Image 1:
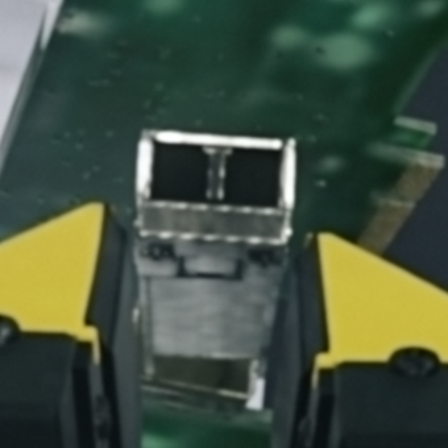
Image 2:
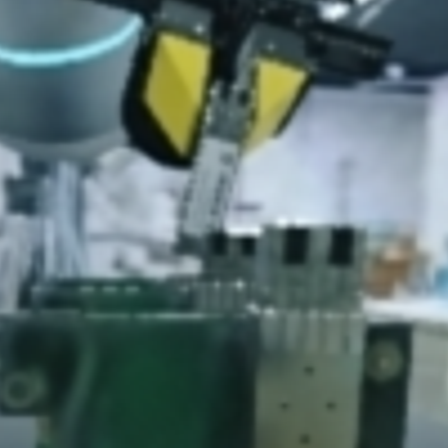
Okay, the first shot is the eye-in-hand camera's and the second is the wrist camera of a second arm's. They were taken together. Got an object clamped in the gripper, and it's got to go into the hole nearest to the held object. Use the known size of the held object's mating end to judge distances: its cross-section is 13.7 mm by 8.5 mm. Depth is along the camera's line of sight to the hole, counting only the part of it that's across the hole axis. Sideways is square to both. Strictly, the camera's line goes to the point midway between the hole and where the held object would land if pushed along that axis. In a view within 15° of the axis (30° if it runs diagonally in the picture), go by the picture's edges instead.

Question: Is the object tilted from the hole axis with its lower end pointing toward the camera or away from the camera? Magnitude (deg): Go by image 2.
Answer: 16° toward
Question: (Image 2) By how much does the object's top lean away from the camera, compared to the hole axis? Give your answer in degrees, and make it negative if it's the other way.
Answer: +16
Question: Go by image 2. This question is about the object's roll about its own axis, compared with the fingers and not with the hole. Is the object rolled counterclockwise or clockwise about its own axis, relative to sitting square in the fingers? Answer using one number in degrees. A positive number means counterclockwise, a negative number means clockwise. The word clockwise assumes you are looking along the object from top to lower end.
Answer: -1
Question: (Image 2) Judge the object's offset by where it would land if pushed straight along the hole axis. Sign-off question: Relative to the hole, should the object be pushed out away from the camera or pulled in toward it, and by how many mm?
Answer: In toward the camera, 1.5 mm
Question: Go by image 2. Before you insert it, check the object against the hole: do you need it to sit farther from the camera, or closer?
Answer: Closer
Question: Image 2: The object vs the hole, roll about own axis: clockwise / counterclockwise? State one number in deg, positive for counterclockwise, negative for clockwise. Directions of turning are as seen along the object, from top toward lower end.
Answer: +3
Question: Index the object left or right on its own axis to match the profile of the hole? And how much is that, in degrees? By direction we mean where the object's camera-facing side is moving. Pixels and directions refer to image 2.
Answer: 3° left
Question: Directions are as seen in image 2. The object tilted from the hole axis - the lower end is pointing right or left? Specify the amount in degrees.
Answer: 12° left
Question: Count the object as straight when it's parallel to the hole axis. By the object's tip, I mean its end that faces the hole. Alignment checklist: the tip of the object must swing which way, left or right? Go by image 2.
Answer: right
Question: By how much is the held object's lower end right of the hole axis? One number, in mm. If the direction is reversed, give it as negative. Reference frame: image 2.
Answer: -0.5
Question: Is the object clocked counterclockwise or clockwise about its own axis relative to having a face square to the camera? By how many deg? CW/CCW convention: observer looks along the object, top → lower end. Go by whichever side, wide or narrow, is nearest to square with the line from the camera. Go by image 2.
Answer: Hard to tell from this view: probably between 24° clockwise and 24° counterclockwise. I'd look again from closer, or from another side.
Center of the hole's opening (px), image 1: [194, 348]
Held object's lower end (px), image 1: [206, 343]
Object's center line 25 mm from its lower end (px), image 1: [210, 281]
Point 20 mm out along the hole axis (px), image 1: [243, 267]
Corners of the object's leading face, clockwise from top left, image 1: [149, 305], [268, 311], [264, 382], [144, 376]
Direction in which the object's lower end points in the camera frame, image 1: [-0.14, 0.30, 0.94]
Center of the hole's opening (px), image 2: [192, 273]
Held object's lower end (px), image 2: [191, 259]
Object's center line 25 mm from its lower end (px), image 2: [210, 184]
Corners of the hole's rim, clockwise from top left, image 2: [169, 272], [213, 273], [217, 274], [171, 273]
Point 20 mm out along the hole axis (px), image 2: [195, 208]
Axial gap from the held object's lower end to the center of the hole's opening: 4.4 mm
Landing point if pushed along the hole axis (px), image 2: [191, 273]
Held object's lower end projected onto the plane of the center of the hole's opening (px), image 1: [196, 360]
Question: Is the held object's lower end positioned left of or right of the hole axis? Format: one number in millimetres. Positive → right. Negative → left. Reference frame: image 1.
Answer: +0.9
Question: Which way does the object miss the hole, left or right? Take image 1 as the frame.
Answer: right
